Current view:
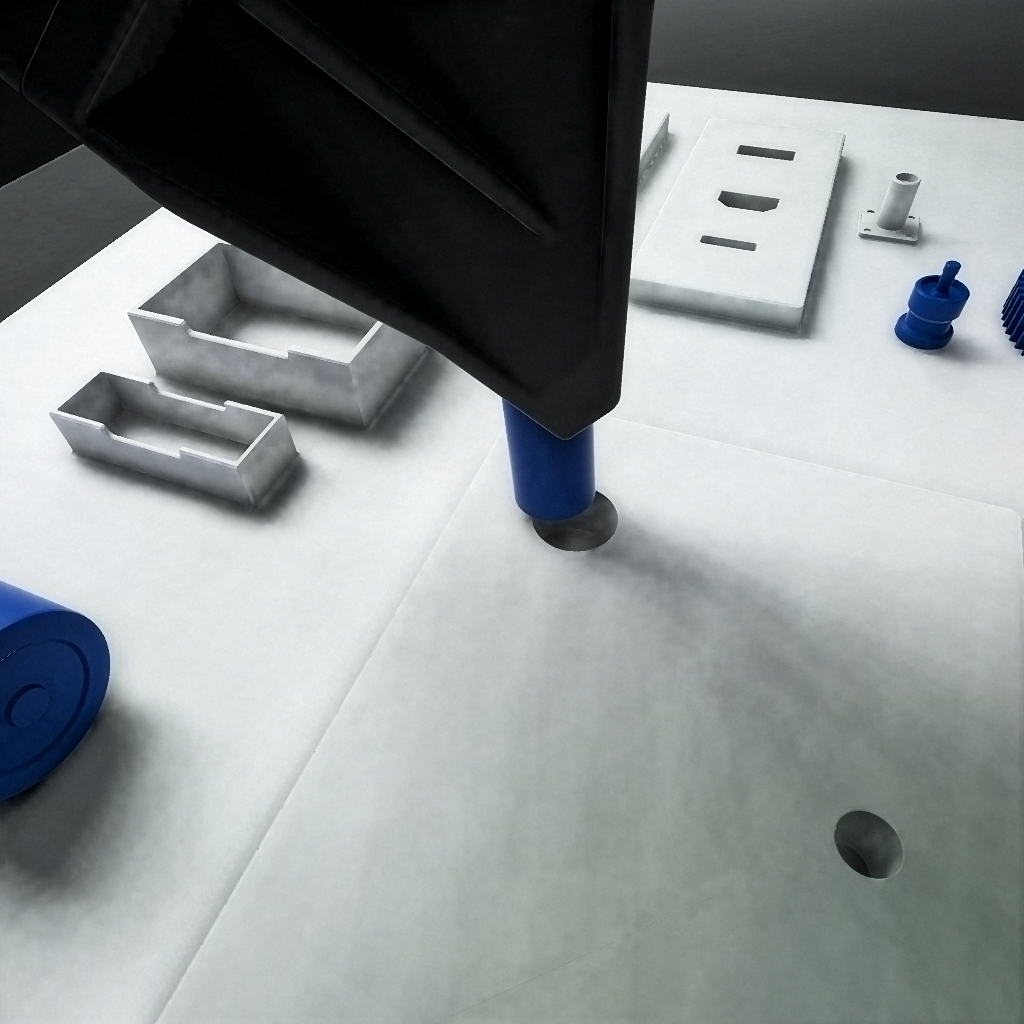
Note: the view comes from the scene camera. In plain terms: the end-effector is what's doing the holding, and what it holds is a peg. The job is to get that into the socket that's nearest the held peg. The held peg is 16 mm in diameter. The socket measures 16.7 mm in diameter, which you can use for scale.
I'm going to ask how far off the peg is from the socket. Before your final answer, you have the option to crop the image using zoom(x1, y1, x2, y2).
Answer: zoom(460, 380, 690, 610)
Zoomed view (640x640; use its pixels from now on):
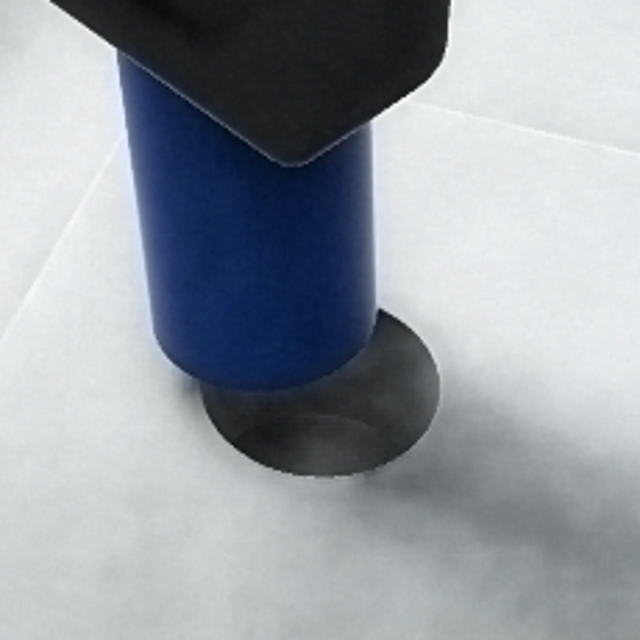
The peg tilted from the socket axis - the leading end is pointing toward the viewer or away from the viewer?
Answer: toward
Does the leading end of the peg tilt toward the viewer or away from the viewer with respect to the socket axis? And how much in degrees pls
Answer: 4° toward
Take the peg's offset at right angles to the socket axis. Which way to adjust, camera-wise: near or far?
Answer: Near.
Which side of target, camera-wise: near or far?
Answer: Far.
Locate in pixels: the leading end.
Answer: (264, 315)
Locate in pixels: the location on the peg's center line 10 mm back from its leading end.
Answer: (255, 209)
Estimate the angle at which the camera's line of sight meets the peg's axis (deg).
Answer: 46
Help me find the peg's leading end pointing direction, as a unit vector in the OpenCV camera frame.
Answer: [0.10, 0.71, 0.70]
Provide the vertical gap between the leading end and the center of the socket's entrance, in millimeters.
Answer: 3
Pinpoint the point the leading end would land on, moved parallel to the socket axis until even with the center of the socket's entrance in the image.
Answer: (263, 346)
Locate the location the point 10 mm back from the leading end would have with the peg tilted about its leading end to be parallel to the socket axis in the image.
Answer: (265, 216)
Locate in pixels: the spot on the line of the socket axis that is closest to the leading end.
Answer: (321, 351)
